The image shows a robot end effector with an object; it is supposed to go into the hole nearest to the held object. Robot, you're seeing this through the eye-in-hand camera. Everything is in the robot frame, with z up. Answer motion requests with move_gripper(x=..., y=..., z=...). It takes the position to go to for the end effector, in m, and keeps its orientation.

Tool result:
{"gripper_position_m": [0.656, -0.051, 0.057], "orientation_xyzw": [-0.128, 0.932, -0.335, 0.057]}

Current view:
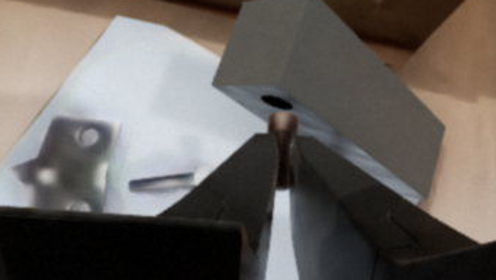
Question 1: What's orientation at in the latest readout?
[-0.128, 0.932, -0.335, 0.057]
